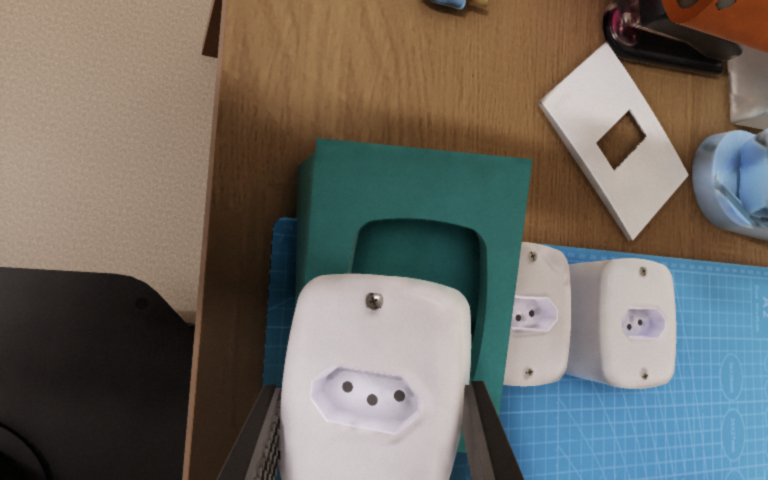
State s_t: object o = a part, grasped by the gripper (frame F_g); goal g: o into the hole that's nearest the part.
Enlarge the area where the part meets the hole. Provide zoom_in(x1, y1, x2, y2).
zoom_in(130, 10, 600, 480)
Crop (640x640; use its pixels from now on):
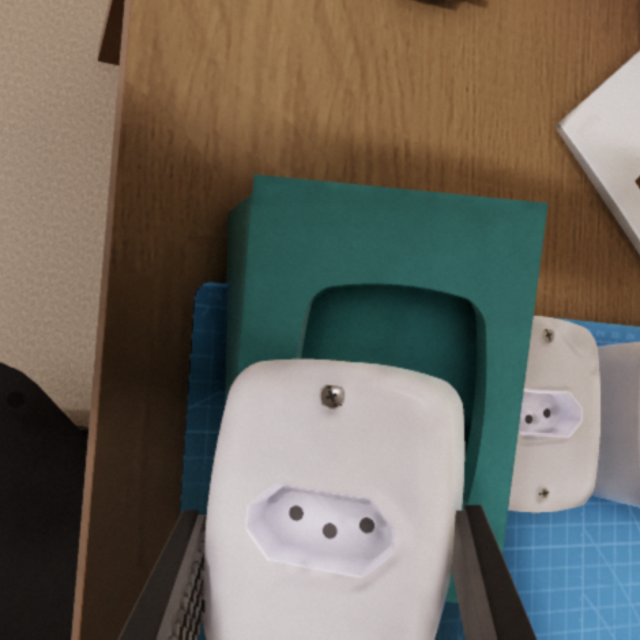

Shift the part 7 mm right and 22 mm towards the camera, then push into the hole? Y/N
No. Swing the part's back end 13 degrees right and 10 degrees away from the camera, pivoting on its leading end. Then make that move, and push it straight in.
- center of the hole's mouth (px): [386, 411]
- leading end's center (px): [363, 493]
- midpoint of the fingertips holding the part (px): [333, 525]
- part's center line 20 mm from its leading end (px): [346, 507]
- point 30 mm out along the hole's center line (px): [388, 437]
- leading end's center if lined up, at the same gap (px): [387, 423]
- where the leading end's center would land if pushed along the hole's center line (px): [364, 477]
